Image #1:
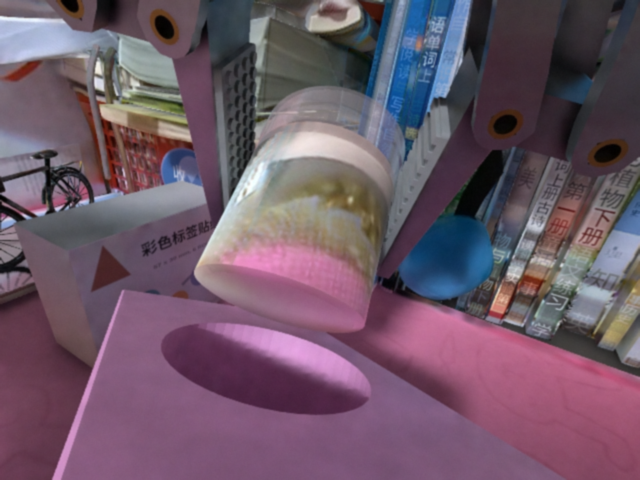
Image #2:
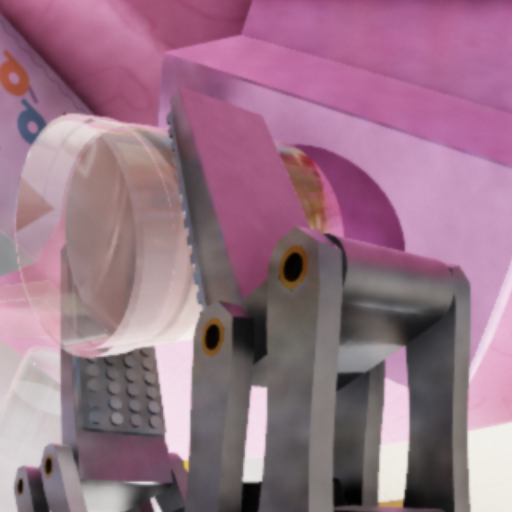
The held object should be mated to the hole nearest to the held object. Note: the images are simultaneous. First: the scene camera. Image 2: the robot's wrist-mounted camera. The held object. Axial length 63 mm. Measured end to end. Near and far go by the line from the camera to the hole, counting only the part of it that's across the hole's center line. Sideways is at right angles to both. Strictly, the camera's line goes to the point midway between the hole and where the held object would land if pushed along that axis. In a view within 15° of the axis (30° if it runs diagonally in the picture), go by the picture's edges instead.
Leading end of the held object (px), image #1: (276, 306)
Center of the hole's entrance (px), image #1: (269, 355)
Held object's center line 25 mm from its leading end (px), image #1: (301, 234)
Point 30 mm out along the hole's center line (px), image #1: (297, 245)
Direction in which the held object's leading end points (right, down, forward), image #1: [-0.28, 0.86, -0.44]
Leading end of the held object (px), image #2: (267, 230)
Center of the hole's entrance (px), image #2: (311, 233)
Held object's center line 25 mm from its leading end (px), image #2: (199, 232)
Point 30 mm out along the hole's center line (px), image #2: (255, 276)
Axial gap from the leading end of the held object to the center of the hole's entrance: 11.5 mm
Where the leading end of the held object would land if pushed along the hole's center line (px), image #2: (288, 216)
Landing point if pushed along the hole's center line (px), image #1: (266, 345)

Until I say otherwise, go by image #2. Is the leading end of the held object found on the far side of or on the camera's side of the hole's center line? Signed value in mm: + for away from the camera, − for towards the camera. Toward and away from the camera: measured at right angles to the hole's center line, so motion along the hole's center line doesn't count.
3.2

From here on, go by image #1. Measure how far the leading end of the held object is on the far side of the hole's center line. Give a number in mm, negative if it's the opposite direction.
8.6
